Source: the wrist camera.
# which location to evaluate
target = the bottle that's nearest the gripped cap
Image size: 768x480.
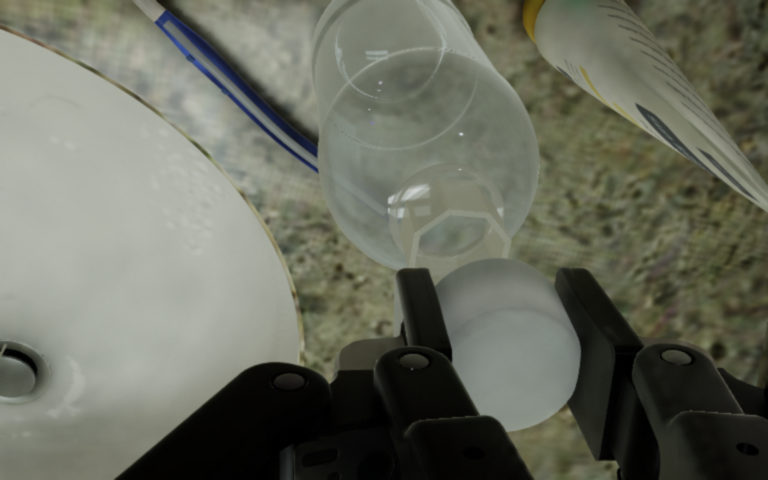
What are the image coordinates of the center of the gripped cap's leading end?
[490, 320]
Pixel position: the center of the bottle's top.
[459, 255]
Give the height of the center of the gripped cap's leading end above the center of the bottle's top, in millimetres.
20.6
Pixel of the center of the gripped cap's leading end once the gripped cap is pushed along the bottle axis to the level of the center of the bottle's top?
[472, 268]
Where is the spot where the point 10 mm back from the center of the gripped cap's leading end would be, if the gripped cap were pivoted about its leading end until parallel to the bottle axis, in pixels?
[500, 350]
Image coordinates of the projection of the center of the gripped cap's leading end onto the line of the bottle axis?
[476, 306]
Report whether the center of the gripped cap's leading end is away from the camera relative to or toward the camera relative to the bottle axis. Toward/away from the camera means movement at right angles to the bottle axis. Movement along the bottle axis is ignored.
Away
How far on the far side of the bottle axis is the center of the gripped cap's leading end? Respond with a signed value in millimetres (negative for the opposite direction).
+4.4
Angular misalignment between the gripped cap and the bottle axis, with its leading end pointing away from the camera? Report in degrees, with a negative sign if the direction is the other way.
+4
